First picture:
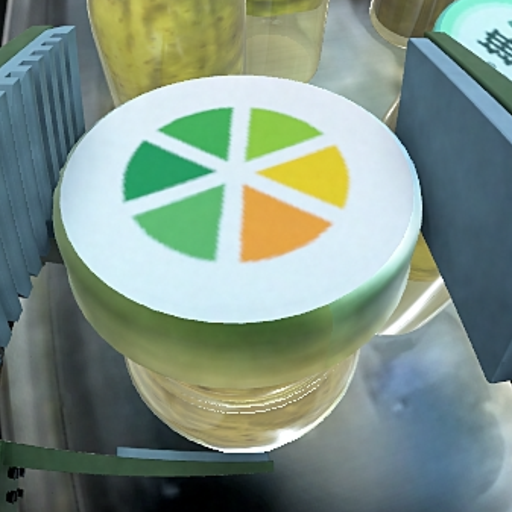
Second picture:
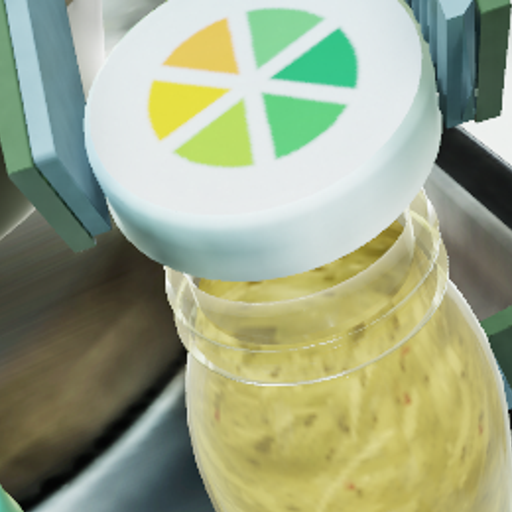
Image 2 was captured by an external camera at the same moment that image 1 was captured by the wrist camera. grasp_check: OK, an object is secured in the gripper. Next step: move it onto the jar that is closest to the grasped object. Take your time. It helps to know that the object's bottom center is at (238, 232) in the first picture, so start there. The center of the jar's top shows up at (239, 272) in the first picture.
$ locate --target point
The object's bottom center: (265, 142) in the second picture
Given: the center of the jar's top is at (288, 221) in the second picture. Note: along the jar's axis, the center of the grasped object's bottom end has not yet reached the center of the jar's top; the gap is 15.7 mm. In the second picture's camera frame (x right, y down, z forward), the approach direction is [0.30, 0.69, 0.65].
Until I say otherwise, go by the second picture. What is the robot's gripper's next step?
Swing the object's tail end 16 degrees away from the camera, pivoting on its bottom. Then guide it straight on.
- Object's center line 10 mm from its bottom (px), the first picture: (236, 185)
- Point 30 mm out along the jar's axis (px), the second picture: (240, 55)
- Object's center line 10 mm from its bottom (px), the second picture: (252, 95)
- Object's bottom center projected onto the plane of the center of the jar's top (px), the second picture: (289, 224)
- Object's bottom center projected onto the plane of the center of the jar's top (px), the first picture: (239, 268)
